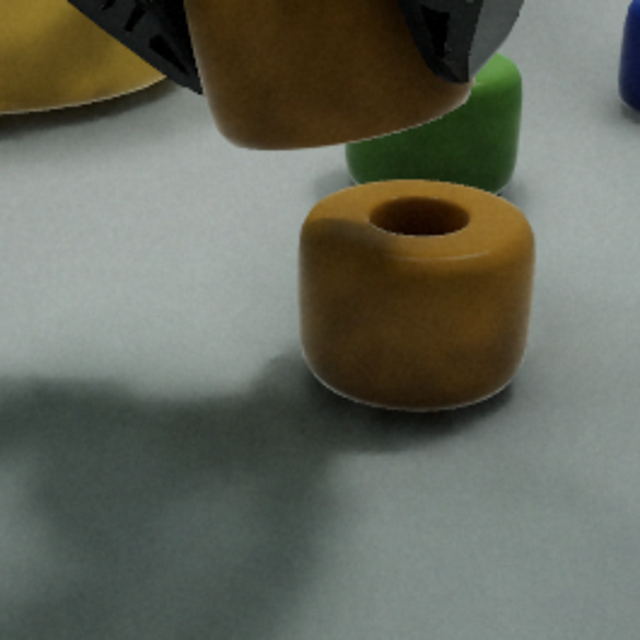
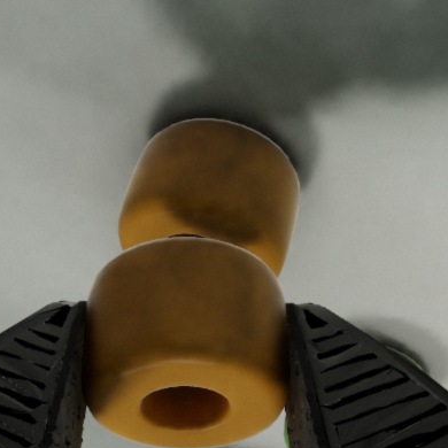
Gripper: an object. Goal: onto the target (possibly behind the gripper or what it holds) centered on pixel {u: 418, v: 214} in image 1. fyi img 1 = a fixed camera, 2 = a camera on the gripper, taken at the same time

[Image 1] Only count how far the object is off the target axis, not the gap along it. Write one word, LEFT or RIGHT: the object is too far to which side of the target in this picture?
LEFT
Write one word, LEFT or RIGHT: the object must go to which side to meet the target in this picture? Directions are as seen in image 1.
RIGHT
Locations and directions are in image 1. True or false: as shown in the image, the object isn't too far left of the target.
False
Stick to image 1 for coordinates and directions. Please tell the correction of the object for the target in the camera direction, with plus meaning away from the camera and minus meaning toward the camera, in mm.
+9.2 mm
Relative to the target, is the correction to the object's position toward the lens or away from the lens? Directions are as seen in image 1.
Away from the lens
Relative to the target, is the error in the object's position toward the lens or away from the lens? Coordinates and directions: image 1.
Toward the lens
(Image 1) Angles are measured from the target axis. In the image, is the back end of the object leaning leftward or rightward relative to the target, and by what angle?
Leftward, 11°
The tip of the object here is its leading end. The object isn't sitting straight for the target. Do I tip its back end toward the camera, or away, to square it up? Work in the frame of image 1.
Toward
